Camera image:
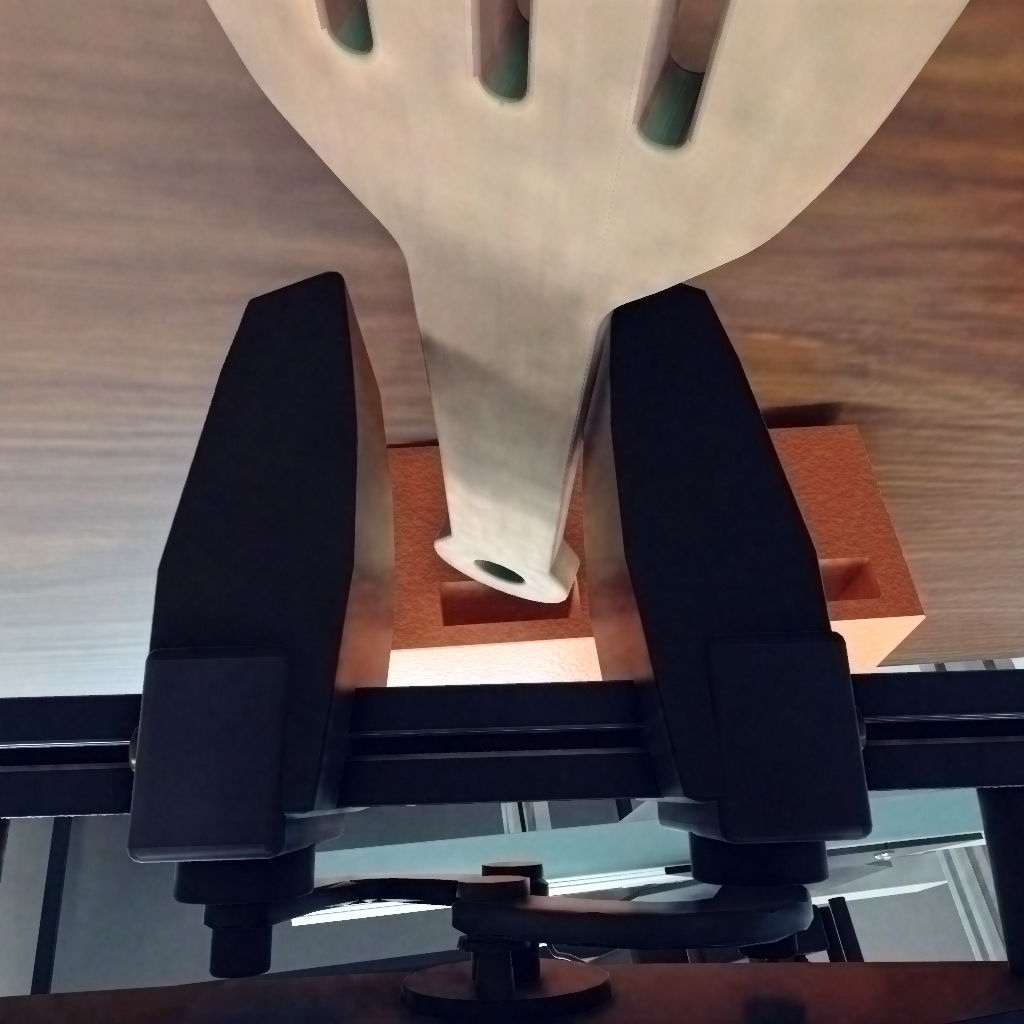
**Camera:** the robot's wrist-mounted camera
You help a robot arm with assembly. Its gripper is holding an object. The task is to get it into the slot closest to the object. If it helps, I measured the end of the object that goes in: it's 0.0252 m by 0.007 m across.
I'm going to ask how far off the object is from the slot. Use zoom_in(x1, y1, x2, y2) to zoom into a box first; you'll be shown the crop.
zoom_in(220, 180, 790, 750)
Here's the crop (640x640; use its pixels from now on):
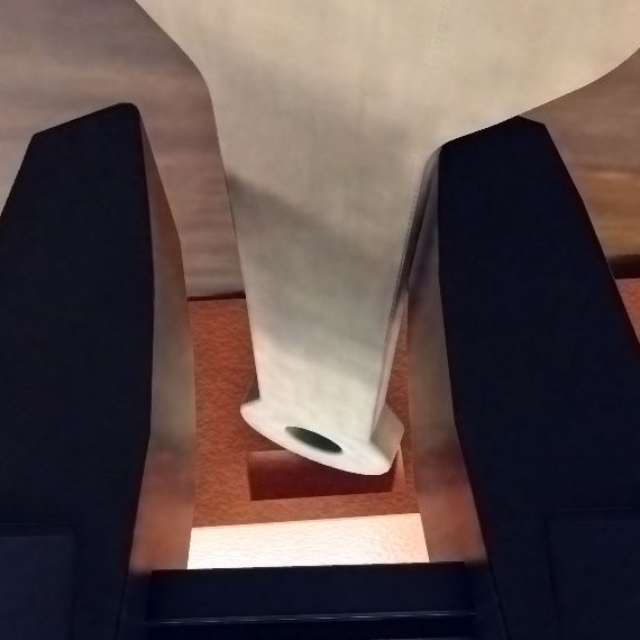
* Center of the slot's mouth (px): (325, 471)
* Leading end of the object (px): (321, 442)
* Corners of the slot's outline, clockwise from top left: (245, 452), (400, 442), (406, 491), (247, 501)
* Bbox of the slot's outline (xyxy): [245, 442, 406, 501]
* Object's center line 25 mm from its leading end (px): (322, 396)
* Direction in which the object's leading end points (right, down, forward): [-0.01, 0.33, 0.94]
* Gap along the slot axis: 7.4 mm
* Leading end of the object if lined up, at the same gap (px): (325, 452)
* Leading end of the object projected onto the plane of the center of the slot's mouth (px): (320, 462)
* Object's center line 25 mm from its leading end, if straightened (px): (323, 363)
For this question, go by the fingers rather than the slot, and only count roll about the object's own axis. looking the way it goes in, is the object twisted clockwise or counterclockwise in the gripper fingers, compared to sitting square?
clockwise
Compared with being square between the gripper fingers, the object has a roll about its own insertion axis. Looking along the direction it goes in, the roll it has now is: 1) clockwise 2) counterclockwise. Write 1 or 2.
1
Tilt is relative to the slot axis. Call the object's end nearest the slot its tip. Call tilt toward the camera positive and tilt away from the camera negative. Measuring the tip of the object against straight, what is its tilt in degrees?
-12°
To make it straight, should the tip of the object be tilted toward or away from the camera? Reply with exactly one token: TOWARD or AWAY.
TOWARD
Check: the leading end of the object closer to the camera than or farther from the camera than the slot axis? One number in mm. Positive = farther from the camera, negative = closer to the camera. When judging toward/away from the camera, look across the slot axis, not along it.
1.7
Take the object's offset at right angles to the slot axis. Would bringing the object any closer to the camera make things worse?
No
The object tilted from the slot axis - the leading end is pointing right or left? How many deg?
0 deg
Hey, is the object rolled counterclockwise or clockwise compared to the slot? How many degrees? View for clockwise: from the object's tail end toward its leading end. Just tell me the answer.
26 deg clockwise
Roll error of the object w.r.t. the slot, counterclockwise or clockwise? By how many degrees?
26 deg clockwise
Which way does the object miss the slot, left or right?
left
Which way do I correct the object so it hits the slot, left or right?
right
